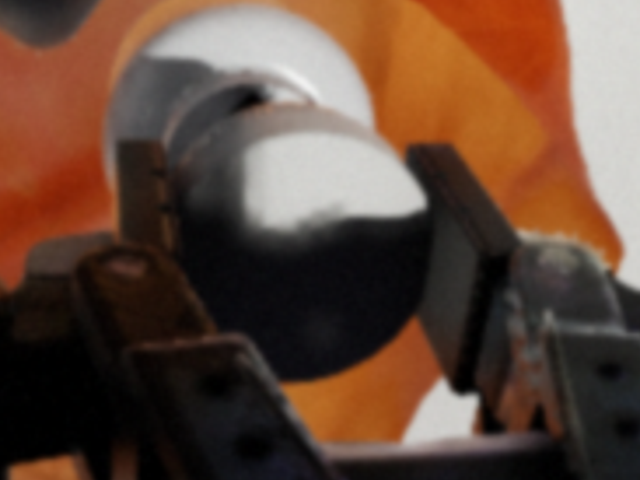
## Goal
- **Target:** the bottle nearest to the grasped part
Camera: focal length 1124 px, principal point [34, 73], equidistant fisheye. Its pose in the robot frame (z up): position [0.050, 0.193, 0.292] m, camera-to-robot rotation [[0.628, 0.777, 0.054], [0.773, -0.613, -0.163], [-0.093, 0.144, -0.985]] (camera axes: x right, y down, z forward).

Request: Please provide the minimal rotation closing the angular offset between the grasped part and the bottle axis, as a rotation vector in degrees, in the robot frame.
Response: [-3, -9, 0]
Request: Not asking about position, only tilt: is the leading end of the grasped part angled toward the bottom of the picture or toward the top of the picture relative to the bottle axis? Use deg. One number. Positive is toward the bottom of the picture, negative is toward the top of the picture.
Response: -9
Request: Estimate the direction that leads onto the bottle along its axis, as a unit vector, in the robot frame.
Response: [0.00, 0.00, -1.00]
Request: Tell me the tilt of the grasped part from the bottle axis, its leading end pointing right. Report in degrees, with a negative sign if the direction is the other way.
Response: -3
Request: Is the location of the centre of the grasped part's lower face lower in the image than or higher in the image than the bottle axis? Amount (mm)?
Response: higher, 0.8 mm
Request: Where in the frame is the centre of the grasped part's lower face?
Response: [281, 215]
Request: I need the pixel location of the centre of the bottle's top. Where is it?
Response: [251, 171]
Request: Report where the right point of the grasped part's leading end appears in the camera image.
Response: [396, 213]
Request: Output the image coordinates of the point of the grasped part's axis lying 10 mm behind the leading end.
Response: [293, 244]
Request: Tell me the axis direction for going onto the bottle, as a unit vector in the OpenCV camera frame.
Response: [0.09, -0.14, 0.99]
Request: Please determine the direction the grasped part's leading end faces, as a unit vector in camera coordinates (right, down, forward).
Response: [0.04, -0.30, 0.95]
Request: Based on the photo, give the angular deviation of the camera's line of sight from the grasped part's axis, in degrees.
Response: 26 degrees
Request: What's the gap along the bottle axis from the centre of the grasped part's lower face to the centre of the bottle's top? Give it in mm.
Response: Unclear when looking along the axis: roughly 14 to 35 mm. A side view would settle it.
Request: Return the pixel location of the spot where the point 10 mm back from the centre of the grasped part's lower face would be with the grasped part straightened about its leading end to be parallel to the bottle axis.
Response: [290, 234]
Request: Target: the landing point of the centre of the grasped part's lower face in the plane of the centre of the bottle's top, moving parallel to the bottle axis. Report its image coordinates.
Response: [260, 167]
